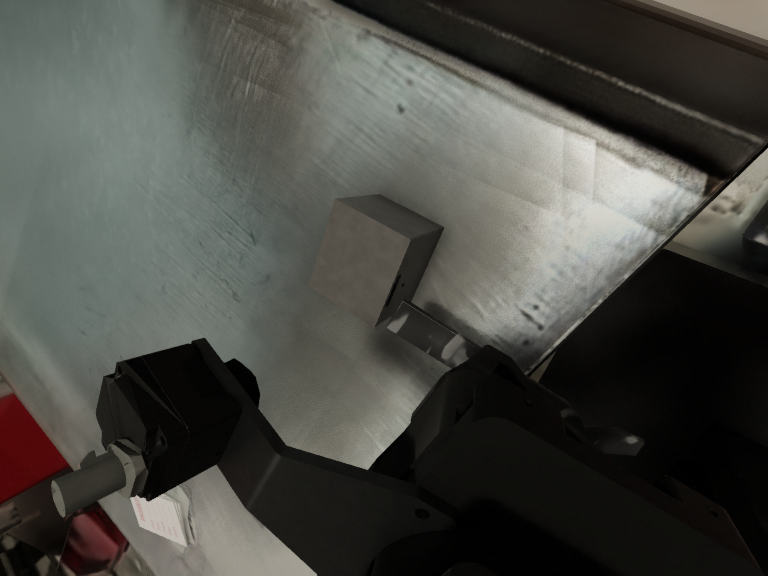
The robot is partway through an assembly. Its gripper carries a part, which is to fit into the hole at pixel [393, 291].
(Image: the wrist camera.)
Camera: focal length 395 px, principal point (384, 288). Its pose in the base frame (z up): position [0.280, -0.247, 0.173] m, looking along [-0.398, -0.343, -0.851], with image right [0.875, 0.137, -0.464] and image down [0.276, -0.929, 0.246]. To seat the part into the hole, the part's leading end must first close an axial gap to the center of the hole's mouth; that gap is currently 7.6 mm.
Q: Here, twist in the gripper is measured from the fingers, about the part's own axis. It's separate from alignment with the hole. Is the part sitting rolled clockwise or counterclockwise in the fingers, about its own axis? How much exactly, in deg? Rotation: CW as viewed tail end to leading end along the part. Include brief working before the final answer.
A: Across its leading end, its midline runs from (385, 326) to (403, 298)
Square in the fingers, that would run from (386, 326) to (403, 298)
So it's rolled about 1° clockwise
=> clockwise, 1°
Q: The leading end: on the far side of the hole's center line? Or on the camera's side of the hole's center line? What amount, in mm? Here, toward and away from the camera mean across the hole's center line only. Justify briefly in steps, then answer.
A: Leading end at (394, 312), hole at (393, 291)
Gap along the axis ≈ 7.6 mm
Pushed straight in, it lands at (381, 304)
Its miss has a component of 2.6 px towards the camera
Scale that way ≈ 0.58 px/mm
Offset = 2.6 / 0.58 = 4.5 mm
=> camera's side, 4.5 mm
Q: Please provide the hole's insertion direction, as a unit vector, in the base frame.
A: [-0.97, 0.24, 0.00]
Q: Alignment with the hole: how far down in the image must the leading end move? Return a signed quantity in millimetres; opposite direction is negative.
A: -8.7
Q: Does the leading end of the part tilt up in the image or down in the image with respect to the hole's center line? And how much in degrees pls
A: up, 1°
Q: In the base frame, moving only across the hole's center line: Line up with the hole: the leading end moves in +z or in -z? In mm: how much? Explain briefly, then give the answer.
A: Move down in the image ≈ -8.7 mm, along [-0.21, -0.86, 0.47]
Move away from the camera ≈ 4.5 mm, along [-0.11, -0.45, -0.89]
z: -8.7 × 0.47 + 4.5 × -0.89 = -8.1 mm
=> -z, 8.1 mm
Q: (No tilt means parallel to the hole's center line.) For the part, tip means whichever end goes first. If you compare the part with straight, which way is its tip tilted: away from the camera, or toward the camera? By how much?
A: Toward the camera, 15 degrees
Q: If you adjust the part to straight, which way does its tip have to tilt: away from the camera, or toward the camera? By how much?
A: Away from the camera, 15 degrees
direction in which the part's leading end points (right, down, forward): [-0.85, -0.53, 0.05]
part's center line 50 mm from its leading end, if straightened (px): (487, 370)
